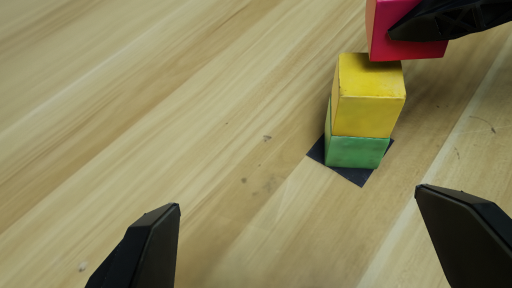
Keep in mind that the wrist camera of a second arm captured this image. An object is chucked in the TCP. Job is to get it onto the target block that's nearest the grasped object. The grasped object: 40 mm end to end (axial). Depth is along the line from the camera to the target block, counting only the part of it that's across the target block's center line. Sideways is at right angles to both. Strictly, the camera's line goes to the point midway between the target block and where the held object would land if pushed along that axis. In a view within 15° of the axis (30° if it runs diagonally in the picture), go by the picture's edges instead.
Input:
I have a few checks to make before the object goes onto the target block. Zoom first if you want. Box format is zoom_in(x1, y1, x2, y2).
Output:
zoom_in(292, 0, 512, 220)
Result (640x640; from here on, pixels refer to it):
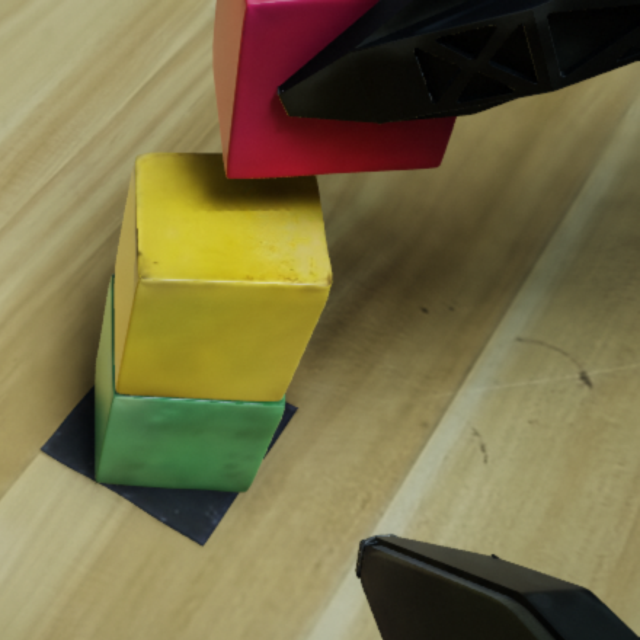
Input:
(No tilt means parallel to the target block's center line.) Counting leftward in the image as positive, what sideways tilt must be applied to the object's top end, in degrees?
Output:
-7°
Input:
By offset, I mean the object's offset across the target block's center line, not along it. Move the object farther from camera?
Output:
No
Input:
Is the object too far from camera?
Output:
Yes
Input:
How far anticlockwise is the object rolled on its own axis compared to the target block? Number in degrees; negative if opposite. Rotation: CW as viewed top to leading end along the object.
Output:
0
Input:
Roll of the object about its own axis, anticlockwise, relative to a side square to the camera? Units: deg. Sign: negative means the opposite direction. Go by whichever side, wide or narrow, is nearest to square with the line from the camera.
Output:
14
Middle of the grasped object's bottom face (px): (317, 111)
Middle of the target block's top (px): (229, 213)
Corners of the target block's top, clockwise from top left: (132, 148), (313, 152), (339, 287), (138, 279)
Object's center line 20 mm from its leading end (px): (334, 24)
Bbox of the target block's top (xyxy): [132, 148, 339, 287]
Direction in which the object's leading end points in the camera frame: [0.17, 0.58, 0.80]
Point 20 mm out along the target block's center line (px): (251, 137)
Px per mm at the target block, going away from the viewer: 3.4
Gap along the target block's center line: 13 mm
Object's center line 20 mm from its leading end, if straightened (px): (347, 24)
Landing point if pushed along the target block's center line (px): (300, 160)
